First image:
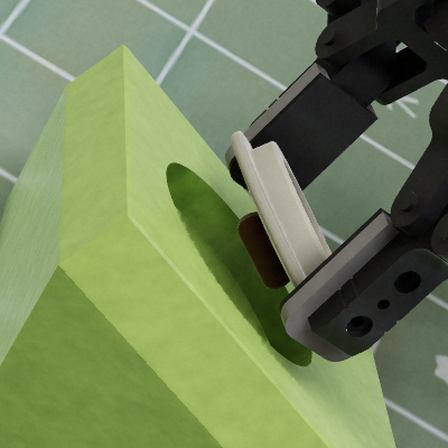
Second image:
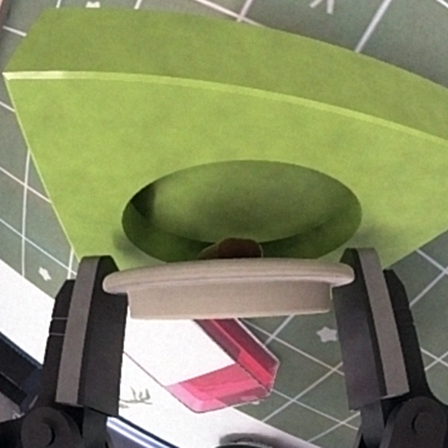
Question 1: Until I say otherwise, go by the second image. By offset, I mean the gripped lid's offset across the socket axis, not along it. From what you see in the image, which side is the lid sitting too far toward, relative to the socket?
The left
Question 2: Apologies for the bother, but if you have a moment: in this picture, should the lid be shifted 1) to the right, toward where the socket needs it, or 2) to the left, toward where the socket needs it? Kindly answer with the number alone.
1
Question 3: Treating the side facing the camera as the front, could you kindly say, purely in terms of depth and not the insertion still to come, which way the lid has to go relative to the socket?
Toward the back
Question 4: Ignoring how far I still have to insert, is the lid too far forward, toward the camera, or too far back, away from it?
It's too far forward.
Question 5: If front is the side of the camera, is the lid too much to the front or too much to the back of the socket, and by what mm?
Too much to the front, 3.0 mm.
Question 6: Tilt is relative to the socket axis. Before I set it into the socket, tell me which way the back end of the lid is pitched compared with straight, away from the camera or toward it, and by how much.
Away from the camera by 12.2°
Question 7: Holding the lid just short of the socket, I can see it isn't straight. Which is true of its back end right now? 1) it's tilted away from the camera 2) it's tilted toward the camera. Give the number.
1
